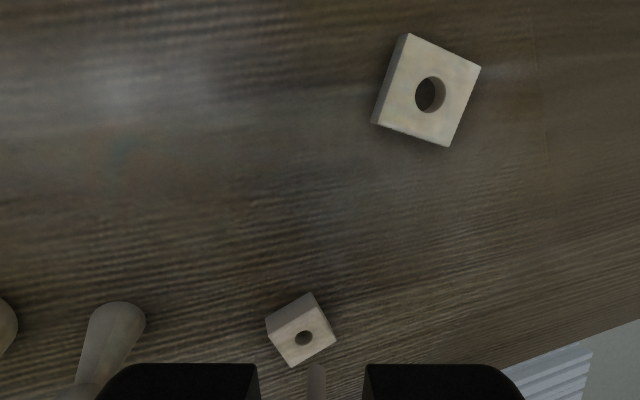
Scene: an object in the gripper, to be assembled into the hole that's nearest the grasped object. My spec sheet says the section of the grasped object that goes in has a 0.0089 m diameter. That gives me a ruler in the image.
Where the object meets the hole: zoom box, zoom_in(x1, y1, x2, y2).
zoom_in(220, 280, 340, 400)
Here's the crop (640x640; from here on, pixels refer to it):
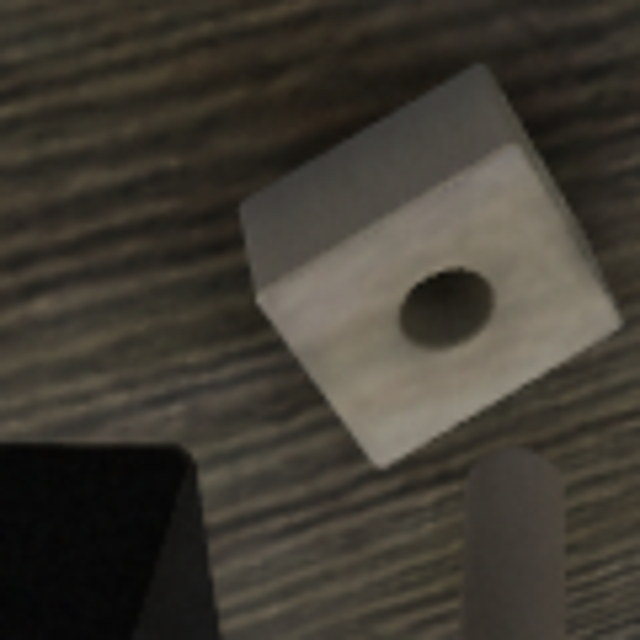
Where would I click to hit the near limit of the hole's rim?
[435, 276]
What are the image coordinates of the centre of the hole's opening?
[447, 312]
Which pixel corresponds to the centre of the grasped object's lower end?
[514, 480]
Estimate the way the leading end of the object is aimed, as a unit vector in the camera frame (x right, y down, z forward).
[0.01, -0.33, 0.94]
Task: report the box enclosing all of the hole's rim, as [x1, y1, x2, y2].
[401, 272, 493, 351]
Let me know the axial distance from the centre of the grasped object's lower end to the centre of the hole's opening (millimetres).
23
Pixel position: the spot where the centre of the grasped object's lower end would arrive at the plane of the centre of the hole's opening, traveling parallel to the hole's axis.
[455, 308]
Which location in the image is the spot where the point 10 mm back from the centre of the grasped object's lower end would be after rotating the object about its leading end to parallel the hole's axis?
[545, 572]
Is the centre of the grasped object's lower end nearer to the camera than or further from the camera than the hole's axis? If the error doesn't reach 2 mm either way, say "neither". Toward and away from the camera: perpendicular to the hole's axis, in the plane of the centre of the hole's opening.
neither
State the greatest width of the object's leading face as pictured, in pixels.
97
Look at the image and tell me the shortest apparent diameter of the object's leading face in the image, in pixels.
74
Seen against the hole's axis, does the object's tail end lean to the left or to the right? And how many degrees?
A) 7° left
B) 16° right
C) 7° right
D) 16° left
D
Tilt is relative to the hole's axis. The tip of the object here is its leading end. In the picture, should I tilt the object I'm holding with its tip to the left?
Yes
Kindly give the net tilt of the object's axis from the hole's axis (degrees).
17
